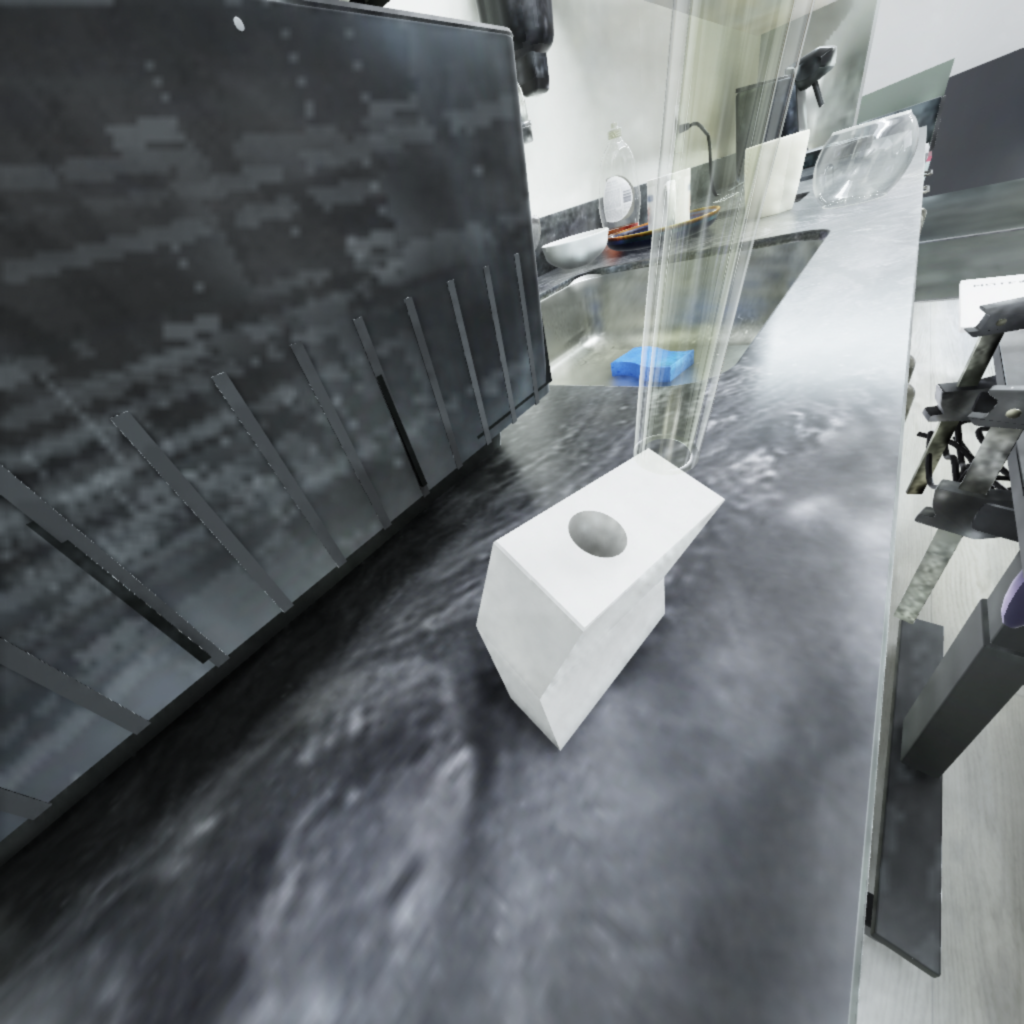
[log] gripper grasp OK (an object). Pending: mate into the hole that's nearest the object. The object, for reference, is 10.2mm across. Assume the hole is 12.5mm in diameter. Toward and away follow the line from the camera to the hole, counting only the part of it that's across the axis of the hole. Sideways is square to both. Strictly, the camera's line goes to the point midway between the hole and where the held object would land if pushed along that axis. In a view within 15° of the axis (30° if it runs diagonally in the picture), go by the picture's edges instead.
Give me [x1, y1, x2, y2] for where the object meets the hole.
[470, 160, 990, 680]
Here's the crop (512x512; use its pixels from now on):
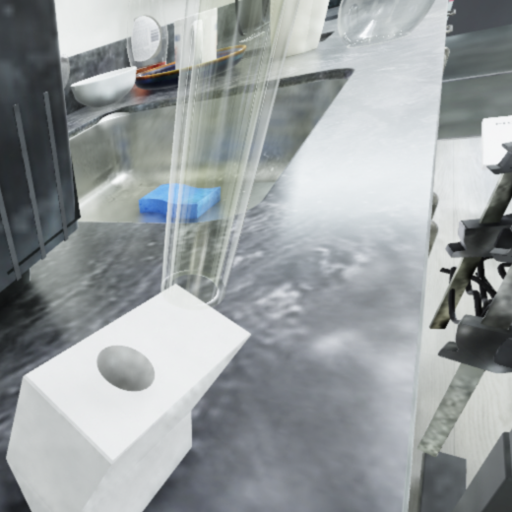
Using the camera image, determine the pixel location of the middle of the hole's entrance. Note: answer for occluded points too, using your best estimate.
(125, 367)
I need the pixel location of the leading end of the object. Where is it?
(192, 290)
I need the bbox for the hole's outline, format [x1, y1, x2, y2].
[96, 345, 154, 391]
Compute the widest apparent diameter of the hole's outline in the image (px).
61 px
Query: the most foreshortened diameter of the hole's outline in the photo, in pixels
42 px
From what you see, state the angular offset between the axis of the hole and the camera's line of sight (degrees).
45.5 degrees
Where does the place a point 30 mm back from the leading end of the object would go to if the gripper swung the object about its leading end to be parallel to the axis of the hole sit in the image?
(311, 79)
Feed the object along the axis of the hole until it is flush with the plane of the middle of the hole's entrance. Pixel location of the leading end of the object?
(144, 374)
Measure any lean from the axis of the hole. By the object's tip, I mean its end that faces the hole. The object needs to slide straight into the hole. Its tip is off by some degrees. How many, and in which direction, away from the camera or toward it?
10.8 degrees, away from the camera.
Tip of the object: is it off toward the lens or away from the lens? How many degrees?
Away from the lens, 10.8°
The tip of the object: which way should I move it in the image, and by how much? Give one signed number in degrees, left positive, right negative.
15.2°
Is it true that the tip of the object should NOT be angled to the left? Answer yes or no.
no
